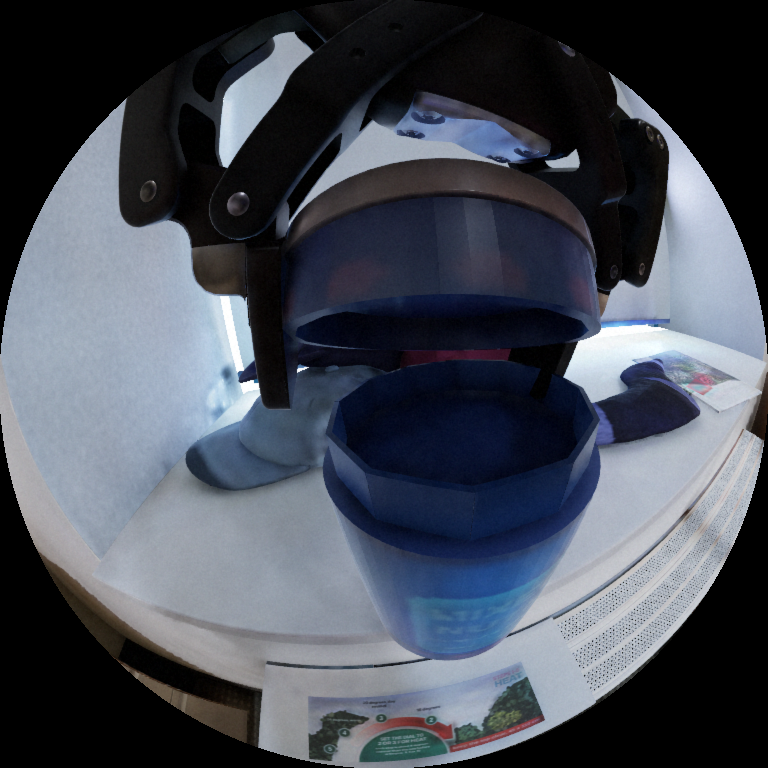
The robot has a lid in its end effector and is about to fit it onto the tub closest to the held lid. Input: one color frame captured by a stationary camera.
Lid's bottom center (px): (441, 338)
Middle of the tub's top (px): (462, 394)
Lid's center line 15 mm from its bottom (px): (439, 279)
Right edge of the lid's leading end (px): (581, 340)
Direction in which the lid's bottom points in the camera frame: [0.01, 1.00, 0.04]
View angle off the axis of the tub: 67°
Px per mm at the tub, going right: 4.0
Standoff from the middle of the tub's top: 13.6 mm
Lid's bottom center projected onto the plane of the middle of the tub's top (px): (445, 390)
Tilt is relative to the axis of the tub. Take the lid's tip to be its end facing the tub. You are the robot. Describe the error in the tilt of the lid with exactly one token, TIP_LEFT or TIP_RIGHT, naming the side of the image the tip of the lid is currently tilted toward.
TIP_LEFT
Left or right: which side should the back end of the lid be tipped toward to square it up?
Left
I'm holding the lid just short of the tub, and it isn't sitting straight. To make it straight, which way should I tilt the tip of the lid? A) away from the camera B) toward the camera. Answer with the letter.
A
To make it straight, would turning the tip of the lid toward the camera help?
No
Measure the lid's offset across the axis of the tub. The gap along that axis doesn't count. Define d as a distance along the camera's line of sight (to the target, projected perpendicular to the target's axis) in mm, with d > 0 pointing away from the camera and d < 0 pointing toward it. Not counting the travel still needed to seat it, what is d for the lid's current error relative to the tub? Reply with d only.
3.2
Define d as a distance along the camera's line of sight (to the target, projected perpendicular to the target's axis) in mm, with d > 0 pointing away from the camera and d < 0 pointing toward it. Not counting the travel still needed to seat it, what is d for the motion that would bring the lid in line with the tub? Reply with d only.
-3.2
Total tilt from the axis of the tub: 19°
